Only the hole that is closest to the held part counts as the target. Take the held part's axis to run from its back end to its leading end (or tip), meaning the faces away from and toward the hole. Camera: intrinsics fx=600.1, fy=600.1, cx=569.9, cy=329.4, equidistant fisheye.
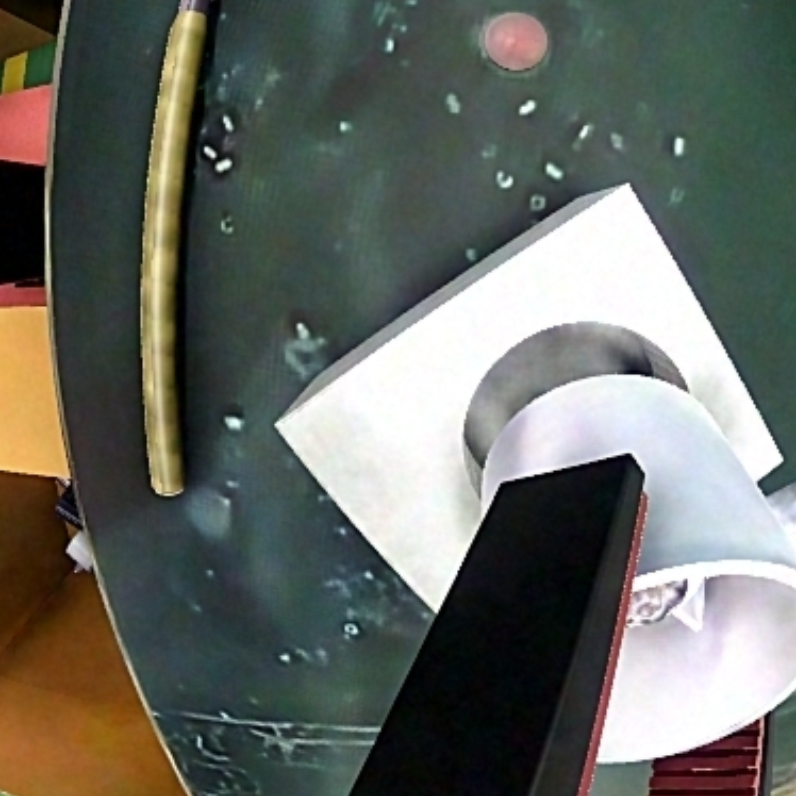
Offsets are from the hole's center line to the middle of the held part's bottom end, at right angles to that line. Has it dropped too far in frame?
Yes

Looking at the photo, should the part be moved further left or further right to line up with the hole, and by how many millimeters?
Further left, 2.8 mm

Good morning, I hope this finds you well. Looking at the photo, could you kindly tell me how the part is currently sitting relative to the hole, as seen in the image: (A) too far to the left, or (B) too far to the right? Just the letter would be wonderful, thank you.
B

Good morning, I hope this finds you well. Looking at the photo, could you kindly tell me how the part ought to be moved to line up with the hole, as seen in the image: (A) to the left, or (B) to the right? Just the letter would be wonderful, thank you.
A

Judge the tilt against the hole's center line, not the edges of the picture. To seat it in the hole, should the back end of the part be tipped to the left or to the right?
right

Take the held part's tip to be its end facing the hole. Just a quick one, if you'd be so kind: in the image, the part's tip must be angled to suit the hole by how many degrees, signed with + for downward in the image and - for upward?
+14°

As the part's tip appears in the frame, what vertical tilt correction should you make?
Tip tilted down
